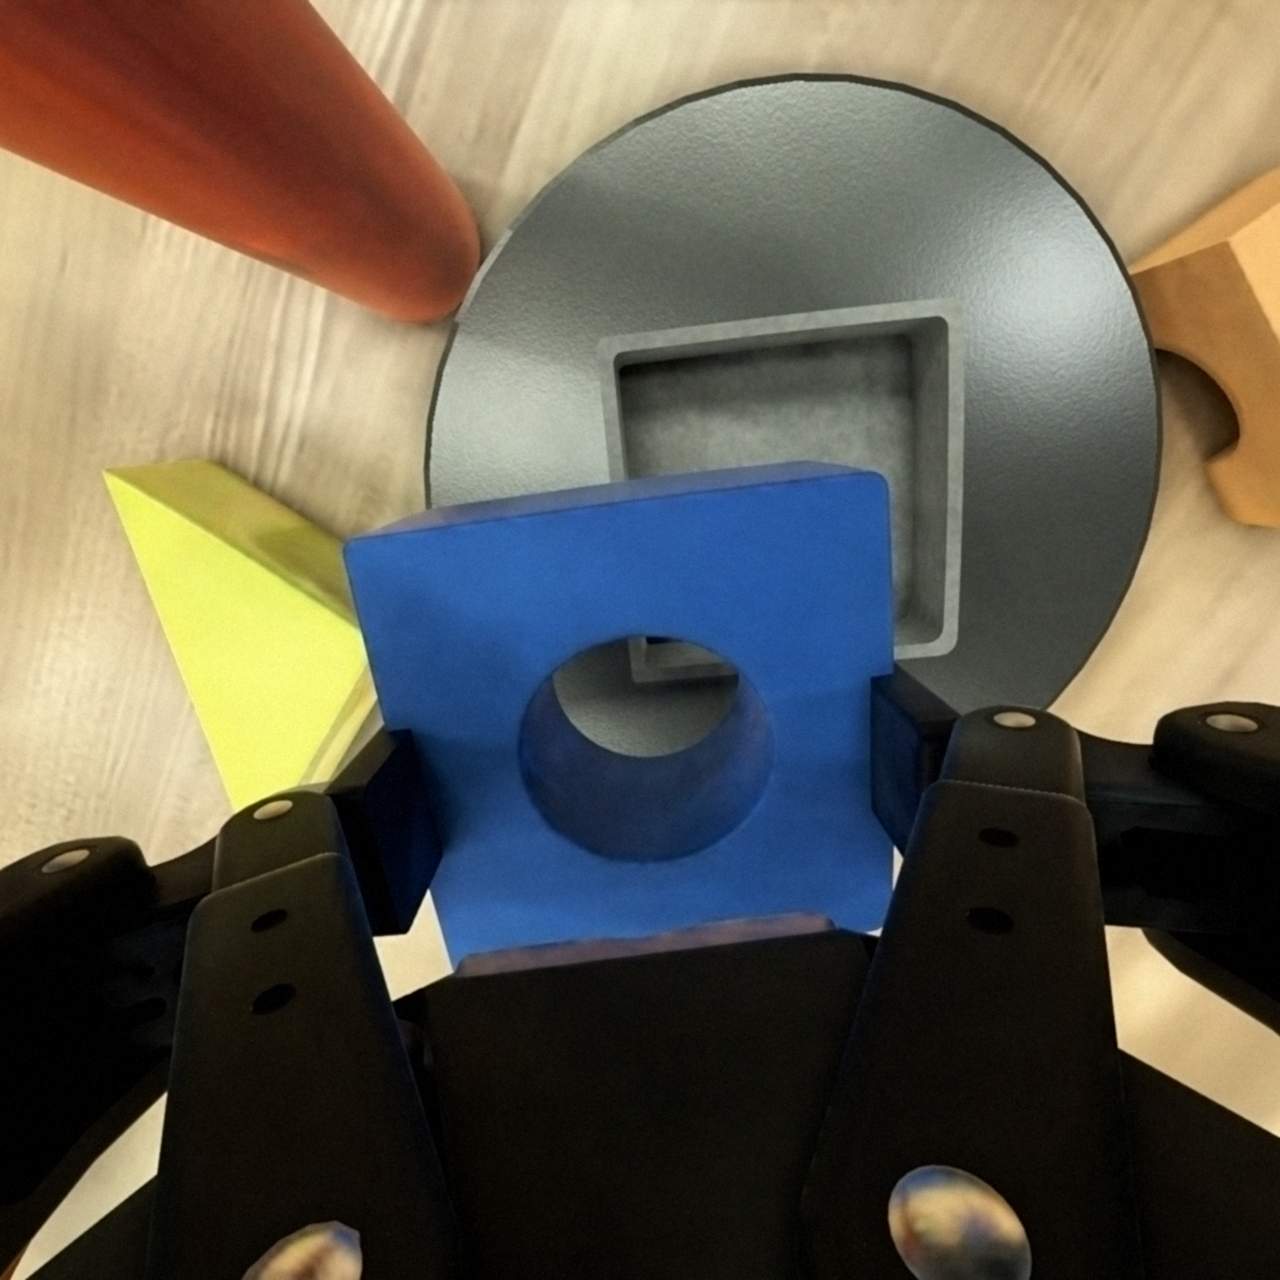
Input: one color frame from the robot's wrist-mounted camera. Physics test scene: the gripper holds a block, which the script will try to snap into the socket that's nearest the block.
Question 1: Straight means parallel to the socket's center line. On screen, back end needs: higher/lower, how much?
Higher, 2°
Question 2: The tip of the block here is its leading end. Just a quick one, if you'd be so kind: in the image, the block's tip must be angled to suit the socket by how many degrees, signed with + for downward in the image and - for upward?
+2°
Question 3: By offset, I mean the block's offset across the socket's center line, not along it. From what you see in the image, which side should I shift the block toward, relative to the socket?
The right
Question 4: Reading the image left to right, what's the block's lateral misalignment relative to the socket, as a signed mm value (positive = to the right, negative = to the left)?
-33.7 mm
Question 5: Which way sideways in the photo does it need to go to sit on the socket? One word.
right
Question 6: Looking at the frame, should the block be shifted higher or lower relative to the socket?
Higher
